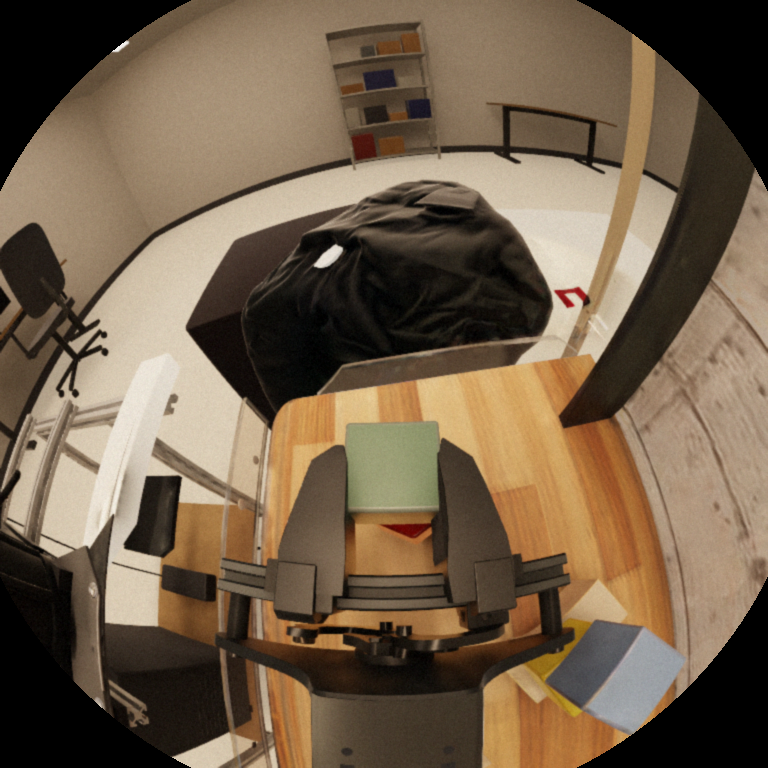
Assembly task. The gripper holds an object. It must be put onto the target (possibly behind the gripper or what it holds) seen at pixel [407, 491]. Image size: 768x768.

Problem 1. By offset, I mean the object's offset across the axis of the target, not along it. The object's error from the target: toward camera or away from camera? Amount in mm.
Toward camera, 2.4 mm.

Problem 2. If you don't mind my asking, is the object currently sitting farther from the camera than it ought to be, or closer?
closer

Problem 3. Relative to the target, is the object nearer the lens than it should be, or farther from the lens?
Nearer

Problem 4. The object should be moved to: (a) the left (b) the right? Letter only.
b

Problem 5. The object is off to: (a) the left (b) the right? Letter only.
a

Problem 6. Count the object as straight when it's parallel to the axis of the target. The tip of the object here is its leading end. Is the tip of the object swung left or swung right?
It's swung left.

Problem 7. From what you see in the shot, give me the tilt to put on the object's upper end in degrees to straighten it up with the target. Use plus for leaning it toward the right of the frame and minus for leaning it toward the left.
-4°

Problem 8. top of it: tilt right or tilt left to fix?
left

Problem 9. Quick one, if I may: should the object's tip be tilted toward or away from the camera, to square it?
Toward

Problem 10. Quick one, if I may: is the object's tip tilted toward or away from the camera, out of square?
Away
